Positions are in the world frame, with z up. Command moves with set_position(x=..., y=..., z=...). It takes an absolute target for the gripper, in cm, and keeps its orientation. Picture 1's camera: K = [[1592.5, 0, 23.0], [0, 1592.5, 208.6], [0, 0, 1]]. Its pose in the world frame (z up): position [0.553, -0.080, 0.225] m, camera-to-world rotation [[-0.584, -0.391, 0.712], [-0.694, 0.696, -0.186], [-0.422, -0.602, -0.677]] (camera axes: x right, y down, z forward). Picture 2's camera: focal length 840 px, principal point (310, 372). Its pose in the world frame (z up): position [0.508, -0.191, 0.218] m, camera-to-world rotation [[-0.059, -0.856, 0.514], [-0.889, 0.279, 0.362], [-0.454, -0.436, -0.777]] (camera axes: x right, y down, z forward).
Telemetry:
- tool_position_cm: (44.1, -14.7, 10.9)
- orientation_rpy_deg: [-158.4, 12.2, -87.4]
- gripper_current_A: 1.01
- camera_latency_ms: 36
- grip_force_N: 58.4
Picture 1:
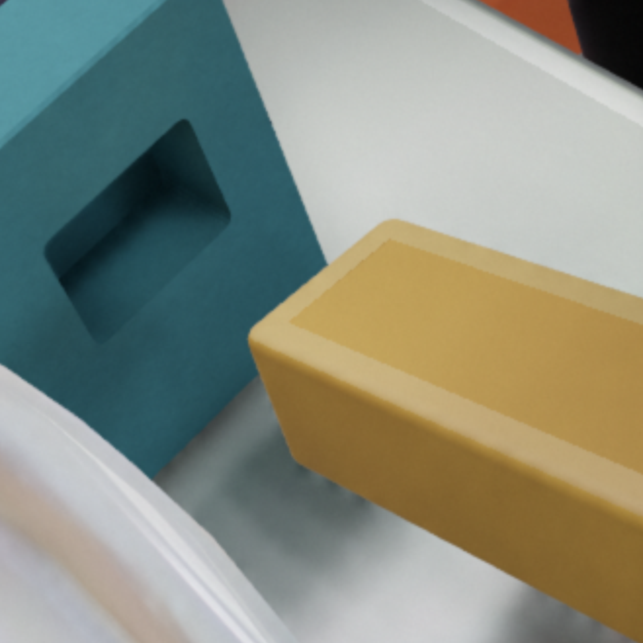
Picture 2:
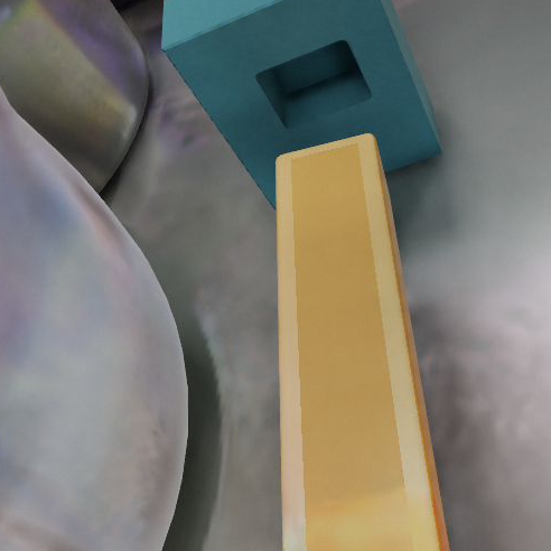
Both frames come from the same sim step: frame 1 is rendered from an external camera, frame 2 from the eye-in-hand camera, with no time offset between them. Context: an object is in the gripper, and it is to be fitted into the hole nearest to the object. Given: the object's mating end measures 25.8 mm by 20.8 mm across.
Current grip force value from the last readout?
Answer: 58.4 N
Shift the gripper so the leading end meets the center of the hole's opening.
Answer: set_position(x=47.5, y=-14.5, z=11.0)
